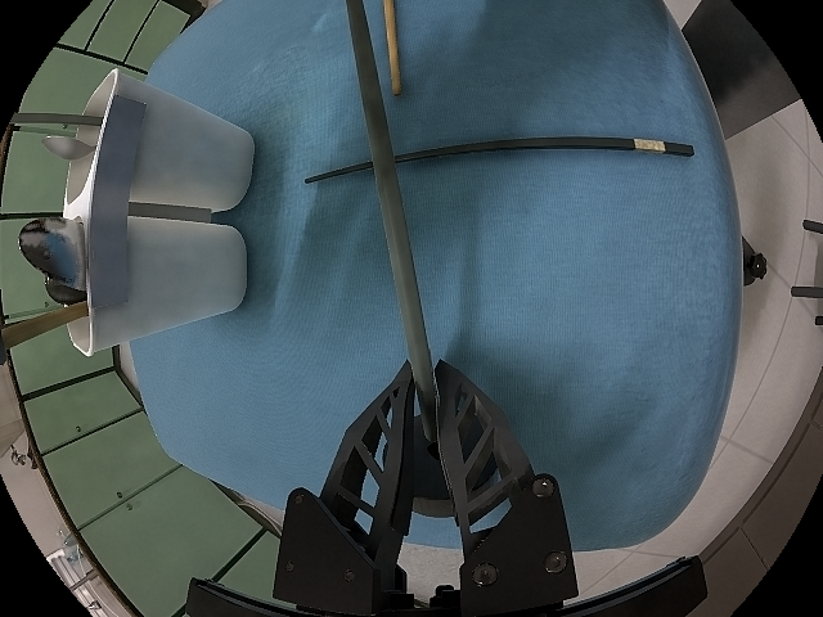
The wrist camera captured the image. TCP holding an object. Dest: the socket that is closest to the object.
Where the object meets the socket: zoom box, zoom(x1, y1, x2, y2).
zoom(340, 390, 470, 520)
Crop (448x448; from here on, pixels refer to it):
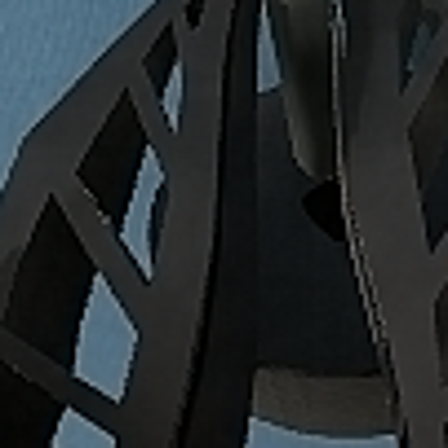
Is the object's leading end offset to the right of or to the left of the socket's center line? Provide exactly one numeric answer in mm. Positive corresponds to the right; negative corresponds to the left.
-2
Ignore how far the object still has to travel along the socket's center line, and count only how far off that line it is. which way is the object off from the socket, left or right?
left
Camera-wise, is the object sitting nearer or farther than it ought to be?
nearer
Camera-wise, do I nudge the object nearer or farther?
farther
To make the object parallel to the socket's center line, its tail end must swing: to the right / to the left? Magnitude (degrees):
right, 1°
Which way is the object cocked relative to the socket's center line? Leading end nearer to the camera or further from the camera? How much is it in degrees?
nearer, 3°
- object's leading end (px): (328,163)
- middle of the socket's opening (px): (351,203)
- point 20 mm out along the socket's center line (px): (336,107)
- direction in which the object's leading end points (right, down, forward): [0.17, 0.92, 0.35]
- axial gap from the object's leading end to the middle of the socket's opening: 14 mm
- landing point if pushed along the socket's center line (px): (338,226)
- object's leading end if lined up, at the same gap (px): (341,140)
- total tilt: 3°
